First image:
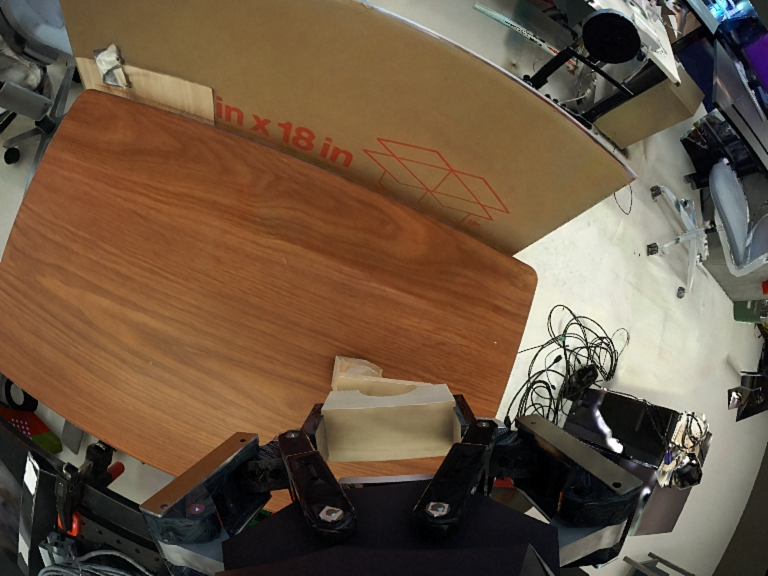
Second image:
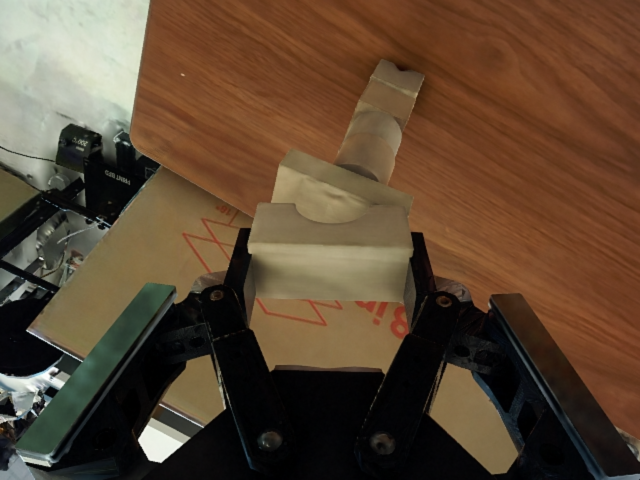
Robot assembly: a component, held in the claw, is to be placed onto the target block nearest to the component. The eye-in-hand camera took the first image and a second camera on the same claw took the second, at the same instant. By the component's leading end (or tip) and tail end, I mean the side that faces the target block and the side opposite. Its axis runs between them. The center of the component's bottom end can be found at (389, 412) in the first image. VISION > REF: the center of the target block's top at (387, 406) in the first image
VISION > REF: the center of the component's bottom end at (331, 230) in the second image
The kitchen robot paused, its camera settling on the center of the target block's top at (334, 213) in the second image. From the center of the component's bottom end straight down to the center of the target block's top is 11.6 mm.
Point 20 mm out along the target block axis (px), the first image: (397, 416)
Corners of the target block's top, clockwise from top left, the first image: (338, 375), (440, 387), (431, 433), (330, 425)
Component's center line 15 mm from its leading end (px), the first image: (389, 423)
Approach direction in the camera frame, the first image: [-0.25, 0.06, 0.97]
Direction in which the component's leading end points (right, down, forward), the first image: [0.01, -0.02, 1.00]
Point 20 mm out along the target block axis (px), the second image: (321, 242)
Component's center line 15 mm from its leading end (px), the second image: (330, 252)
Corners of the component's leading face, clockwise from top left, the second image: (257, 201), (406, 205), (398, 257), (262, 254)
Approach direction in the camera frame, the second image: [0.31, -0.63, 0.71]
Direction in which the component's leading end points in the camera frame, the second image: [0.04, -0.61, 0.79]
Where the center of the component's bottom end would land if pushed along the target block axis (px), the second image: (338, 214)
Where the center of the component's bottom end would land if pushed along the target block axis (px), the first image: (384, 407)
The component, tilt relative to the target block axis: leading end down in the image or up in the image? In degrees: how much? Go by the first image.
5° up
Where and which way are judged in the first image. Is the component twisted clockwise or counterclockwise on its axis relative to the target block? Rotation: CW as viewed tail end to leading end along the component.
Counterclockwise
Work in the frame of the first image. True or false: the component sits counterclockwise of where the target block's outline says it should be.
True.
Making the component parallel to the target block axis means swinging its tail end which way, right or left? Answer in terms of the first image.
Right
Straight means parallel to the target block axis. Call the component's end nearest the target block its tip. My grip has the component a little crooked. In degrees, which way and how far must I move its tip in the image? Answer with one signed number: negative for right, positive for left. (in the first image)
15°
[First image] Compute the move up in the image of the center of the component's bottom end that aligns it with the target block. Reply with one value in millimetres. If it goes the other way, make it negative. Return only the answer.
0
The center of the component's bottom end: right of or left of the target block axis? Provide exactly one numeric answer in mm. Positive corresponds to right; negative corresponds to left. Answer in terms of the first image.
-2
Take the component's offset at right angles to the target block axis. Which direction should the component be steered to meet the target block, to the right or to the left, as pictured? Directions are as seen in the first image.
It should be steered to the right.
